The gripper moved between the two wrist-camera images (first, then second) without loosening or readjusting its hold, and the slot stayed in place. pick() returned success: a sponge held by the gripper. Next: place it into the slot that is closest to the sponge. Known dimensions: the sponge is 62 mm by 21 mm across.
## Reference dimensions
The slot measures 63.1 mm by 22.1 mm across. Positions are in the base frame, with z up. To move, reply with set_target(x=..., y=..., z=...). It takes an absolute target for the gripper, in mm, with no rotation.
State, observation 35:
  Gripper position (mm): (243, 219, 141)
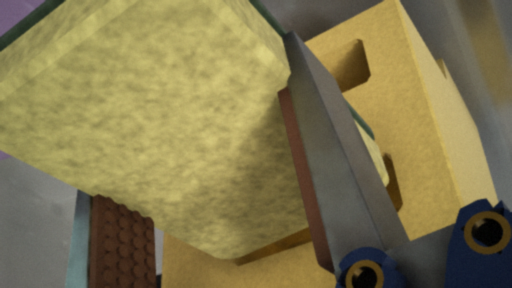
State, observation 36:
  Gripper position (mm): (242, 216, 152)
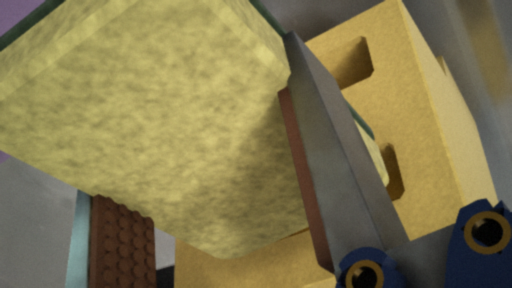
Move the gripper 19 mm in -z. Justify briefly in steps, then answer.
Now at (242, 216, 152)
Move by (0, 0, -19)
x: 242 + 0 = 242
y: 216 + 0 = 216
z: 152 - 19 = 133
Final answer: set_target(x=242, y=216, z=133)
